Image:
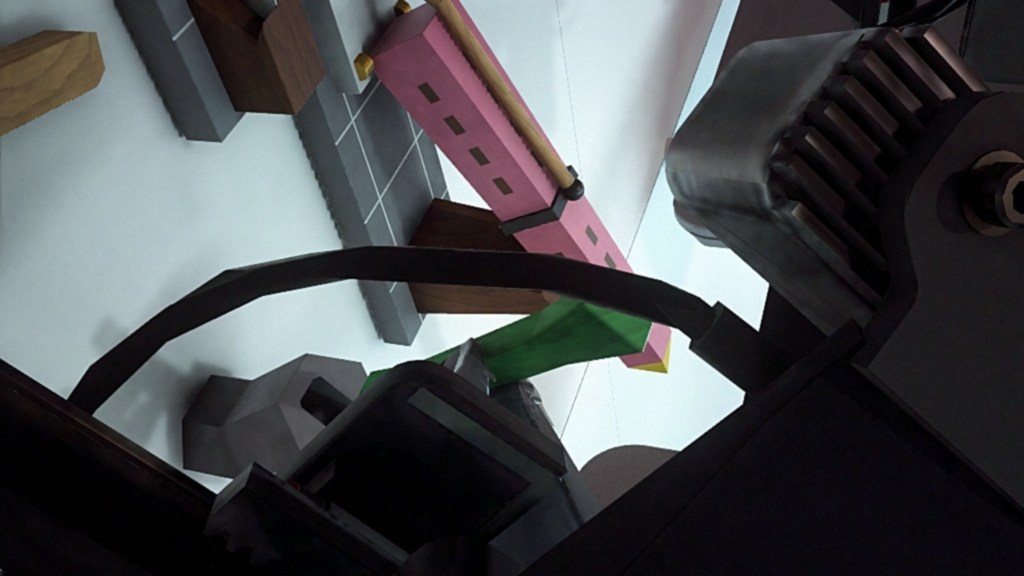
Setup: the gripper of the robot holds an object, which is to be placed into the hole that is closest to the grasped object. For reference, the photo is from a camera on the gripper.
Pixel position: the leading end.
[388, 400]

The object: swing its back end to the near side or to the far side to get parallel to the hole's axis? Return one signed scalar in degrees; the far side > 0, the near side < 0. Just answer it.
5

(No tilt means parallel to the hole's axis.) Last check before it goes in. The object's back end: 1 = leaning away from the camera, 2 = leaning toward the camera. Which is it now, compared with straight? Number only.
2

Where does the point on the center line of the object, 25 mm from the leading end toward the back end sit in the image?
[442, 379]

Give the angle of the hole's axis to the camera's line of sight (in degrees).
33 degrees

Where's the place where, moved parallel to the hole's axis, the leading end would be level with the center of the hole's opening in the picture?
[354, 413]

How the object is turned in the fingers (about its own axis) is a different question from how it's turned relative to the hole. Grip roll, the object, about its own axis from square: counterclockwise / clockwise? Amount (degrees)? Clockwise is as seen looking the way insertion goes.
counterclockwise, 1 degree

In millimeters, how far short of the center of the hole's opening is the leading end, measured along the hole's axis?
15.9 mm

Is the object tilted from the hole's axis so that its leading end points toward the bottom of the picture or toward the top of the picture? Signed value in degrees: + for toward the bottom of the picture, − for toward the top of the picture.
0

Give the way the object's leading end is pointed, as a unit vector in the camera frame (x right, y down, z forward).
[-0.58, 0.27, 0.77]

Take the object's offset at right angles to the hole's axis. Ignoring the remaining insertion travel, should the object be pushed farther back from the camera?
No.

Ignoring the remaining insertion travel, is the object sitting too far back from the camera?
Yes.

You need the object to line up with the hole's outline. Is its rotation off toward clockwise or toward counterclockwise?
It's off toward counterclockwise.

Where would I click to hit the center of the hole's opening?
[334, 409]

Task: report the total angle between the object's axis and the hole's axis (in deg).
5 degrees
